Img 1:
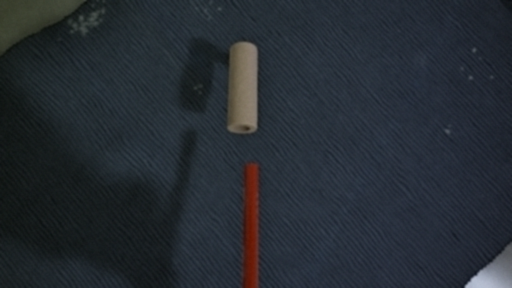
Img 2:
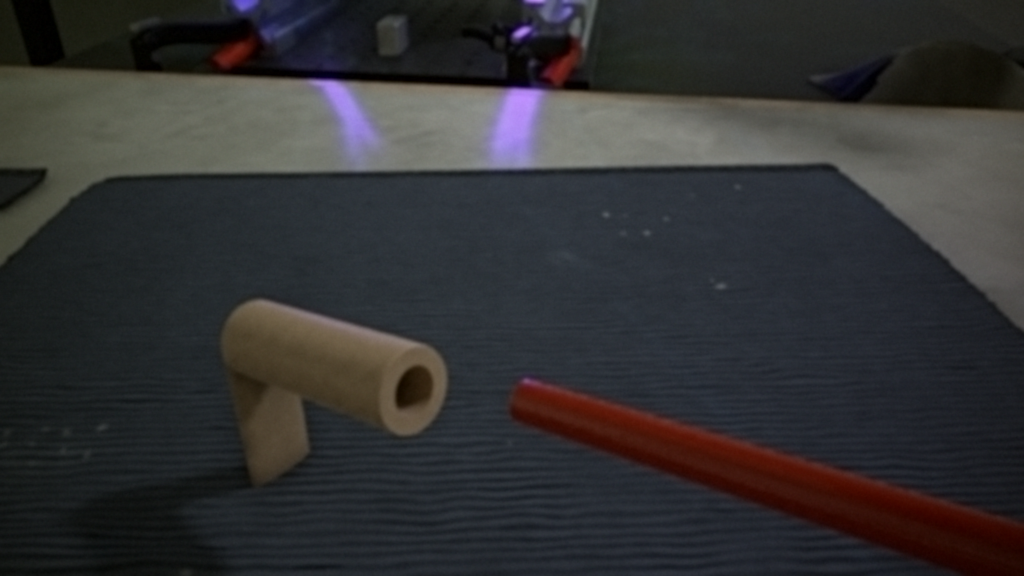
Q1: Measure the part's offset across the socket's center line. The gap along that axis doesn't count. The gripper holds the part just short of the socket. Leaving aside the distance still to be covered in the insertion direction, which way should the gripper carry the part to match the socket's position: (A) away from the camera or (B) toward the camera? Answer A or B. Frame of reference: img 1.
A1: A
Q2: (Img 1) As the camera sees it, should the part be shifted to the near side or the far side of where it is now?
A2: the far side
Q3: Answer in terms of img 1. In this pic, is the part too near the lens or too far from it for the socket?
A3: Too near
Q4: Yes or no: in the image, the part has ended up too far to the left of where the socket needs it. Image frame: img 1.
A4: No
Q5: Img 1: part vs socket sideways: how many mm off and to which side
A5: 5.2 mm, right
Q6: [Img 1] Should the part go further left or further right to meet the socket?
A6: left
